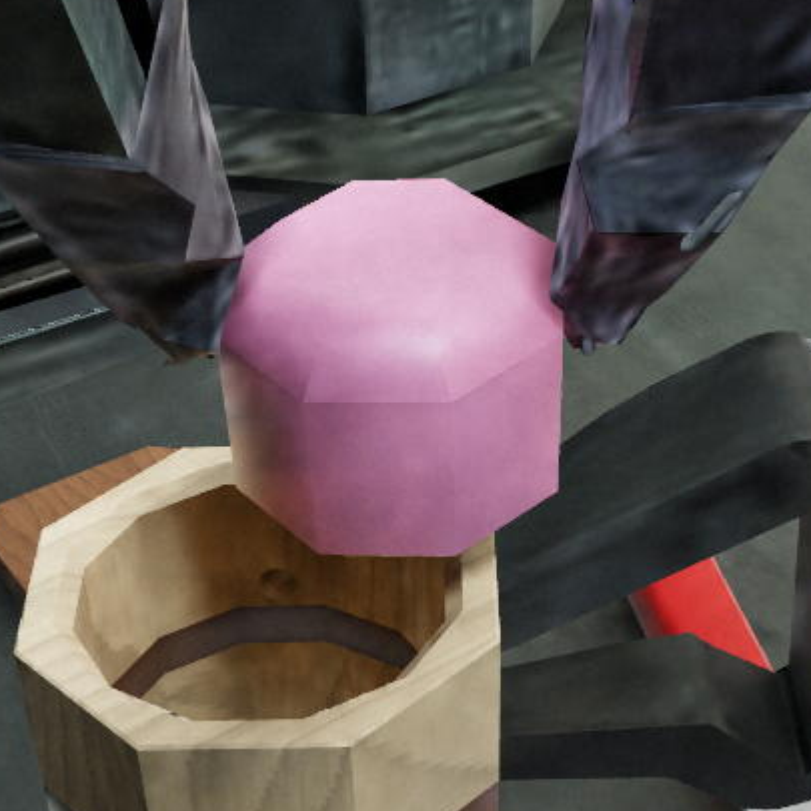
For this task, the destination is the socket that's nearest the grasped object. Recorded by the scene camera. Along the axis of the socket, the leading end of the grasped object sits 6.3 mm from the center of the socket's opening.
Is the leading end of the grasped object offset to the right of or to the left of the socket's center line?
right
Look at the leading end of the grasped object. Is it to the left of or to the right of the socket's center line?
right
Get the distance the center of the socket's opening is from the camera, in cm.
16.5 cm
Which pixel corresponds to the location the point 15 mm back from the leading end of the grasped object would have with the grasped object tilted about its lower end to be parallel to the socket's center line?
(396, 337)
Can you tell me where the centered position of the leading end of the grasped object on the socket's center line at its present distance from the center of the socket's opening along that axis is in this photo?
(250, 527)
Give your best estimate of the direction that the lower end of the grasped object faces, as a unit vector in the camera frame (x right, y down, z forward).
[0.13, 0.66, 0.74]
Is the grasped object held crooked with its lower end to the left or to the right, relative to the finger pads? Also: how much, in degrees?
0°
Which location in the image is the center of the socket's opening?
(256, 583)
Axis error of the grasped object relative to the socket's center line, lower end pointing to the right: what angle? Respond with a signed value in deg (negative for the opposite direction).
+1
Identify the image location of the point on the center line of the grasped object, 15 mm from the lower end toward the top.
(394, 348)
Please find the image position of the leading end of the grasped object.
(401, 484)
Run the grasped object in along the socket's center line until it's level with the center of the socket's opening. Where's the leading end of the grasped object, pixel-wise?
(403, 541)
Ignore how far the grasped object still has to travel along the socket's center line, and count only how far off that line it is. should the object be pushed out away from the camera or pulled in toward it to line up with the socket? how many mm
pulled in toward the camera, 4.6 mm
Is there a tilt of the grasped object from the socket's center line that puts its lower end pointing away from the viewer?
yes
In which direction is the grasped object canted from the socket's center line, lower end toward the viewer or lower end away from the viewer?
away
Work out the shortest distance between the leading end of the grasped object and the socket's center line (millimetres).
14.1
